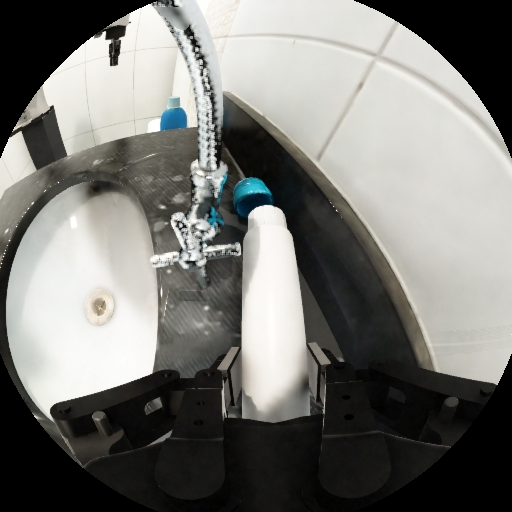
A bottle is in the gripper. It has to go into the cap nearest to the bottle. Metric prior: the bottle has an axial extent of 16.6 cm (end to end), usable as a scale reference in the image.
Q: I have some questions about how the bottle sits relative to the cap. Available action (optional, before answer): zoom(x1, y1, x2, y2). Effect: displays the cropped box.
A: zoom(180, 100, 430, 350)
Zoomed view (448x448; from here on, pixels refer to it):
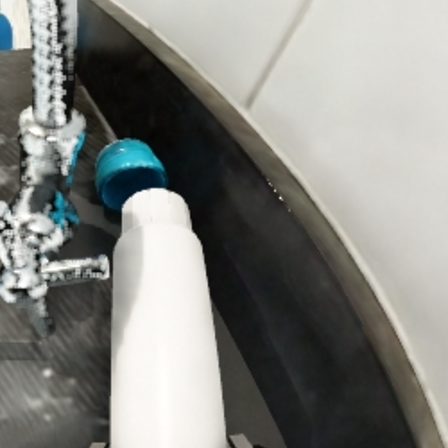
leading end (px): [154, 213]
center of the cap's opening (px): [134, 190]
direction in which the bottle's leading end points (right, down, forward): [-0.02, -0.84, 0.55]
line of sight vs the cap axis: 49°
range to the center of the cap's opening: 18.5 cm
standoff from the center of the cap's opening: 21.0 mm
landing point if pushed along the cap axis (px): [144, 183]
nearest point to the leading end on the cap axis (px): [143, 220]
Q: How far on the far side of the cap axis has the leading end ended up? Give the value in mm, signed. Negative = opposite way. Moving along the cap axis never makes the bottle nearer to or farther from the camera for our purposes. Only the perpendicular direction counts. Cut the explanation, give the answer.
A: -2.9
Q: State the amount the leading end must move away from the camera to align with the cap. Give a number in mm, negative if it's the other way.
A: 2.9
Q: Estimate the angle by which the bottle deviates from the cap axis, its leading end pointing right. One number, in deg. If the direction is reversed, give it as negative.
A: 11
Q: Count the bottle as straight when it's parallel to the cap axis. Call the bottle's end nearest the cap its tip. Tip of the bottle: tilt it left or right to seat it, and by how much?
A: Left by 11°
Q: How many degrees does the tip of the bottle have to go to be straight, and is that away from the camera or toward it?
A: 9°, toward the camera
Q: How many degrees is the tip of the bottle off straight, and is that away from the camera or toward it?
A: 9°, away from the camera
